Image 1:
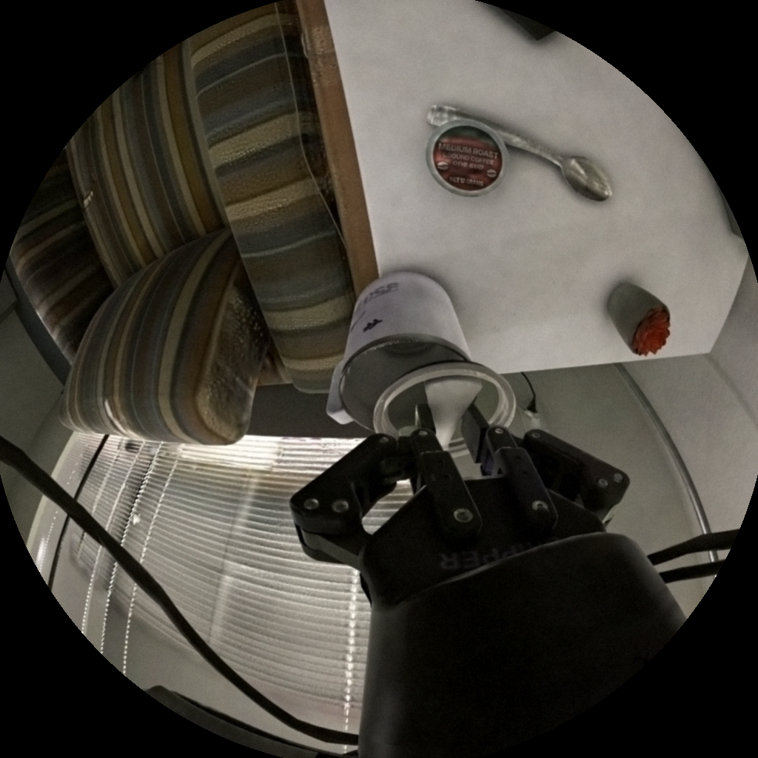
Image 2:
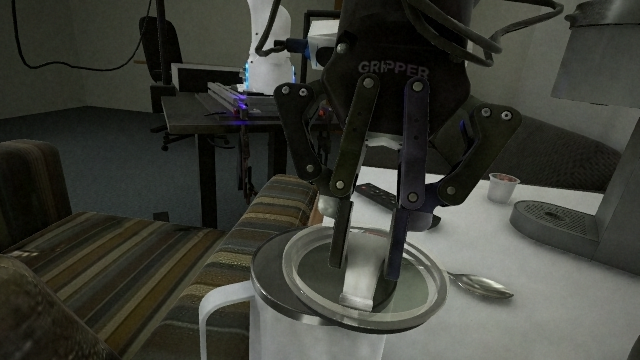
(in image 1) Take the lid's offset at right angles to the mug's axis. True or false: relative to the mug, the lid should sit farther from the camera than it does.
False
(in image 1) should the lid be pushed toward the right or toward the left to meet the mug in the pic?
toward the left
